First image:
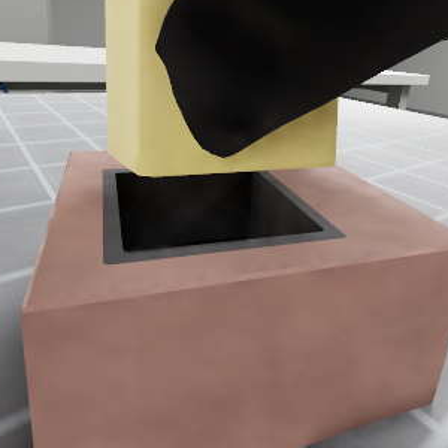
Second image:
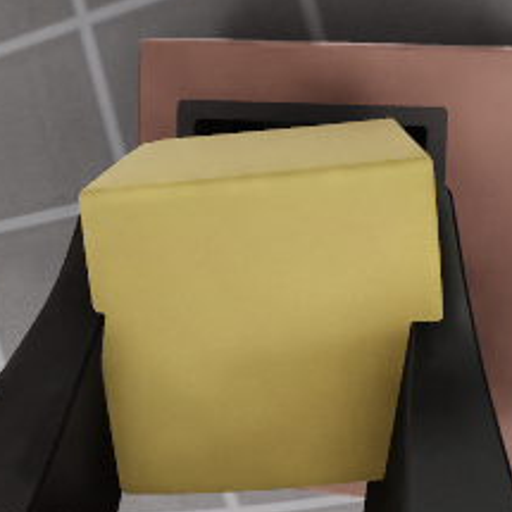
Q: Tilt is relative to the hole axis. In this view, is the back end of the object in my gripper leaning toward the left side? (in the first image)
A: Yes

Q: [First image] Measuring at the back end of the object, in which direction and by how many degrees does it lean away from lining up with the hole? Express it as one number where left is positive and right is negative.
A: +3°

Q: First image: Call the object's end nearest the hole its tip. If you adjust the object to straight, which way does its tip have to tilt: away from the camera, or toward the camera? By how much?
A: Away from the camera, 11 degrees

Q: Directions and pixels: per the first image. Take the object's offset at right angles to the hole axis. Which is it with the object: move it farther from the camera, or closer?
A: Move it farther from the camera, 2 mm.

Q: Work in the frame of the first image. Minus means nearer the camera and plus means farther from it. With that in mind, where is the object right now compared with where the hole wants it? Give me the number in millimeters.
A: -2 mm

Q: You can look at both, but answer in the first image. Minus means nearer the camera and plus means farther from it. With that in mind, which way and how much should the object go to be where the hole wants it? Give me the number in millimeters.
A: +2 mm
